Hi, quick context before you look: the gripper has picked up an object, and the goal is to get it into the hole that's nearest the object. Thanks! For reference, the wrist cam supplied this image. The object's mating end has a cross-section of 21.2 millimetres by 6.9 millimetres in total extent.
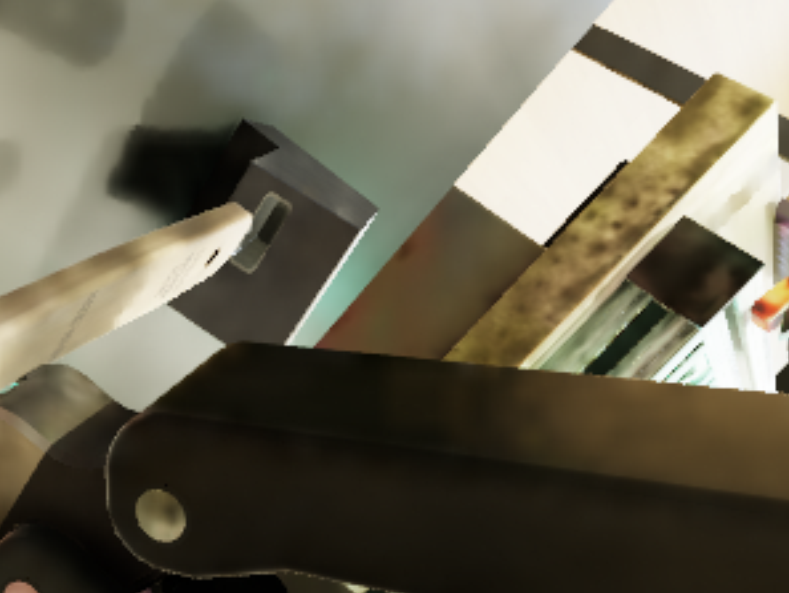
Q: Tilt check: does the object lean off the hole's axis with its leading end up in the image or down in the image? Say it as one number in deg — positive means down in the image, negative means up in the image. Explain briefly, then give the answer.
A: Leading end at [230, 234]
50 mm back along its center line: [151, 274]
If it were straight, that would be at [166, 278]
The difference has a component of 2.4 px up in the image
At about 4.52 px/mm, that's 2.4 / 4.52 = 0.5 mm
Its back end leans asin(0.5 / 50) = 1° that way, so its leading end points down in the image
=> 1
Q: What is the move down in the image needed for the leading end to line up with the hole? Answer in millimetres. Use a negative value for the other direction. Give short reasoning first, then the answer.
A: Leading end at [230, 234], hole at [260, 233]
Gap along the axis ≈ 21.0 mm
Pushed straight in, it lands at [251, 219]
Its miss has a component of 12.6 px up in the image
Scale that way ≈ 3.48 px/mm
Offset = 12.6 / 3.48 = 3.6 mm
=> 3.6
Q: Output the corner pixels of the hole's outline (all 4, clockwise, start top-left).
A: [268, 193], [291, 208], [252, 271], [229, 257]
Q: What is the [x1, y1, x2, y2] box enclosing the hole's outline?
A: [229, 193, 291, 271]
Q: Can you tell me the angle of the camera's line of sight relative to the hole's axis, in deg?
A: 18 degrees
